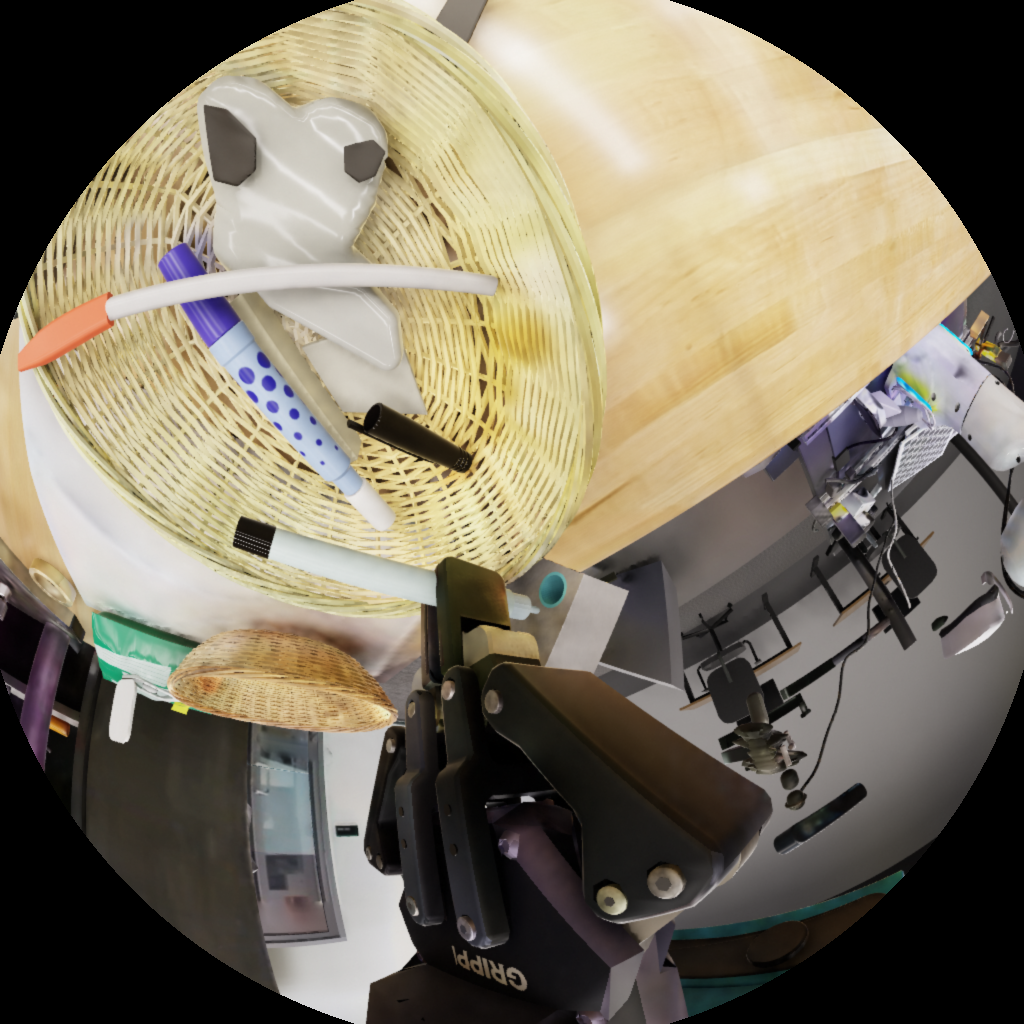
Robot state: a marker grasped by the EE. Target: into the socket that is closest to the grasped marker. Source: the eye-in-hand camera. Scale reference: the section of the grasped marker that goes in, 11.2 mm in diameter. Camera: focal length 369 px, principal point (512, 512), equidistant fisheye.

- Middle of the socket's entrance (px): (552, 589)
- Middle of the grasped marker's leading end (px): (538, 610)
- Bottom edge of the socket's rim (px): (548, 604)
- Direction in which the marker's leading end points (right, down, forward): [0.78, 0.31, 0.55]
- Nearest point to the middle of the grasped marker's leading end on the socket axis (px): (544, 587)
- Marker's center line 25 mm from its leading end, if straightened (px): (488, 597)
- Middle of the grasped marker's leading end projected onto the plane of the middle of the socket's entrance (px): (546, 612)

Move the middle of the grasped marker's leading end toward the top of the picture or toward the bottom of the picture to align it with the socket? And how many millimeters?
Up, 9 mm

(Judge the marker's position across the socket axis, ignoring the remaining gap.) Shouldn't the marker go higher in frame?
Yes

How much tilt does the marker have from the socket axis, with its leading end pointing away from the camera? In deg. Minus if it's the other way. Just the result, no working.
-2.6

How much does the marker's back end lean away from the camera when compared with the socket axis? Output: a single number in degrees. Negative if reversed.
2.6

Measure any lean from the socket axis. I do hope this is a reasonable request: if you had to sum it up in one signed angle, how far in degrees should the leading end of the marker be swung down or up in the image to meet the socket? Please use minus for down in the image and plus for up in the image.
-2.6°

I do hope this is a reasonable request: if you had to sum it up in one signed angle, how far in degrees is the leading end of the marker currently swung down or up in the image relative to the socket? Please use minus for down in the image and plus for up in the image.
+2.6°
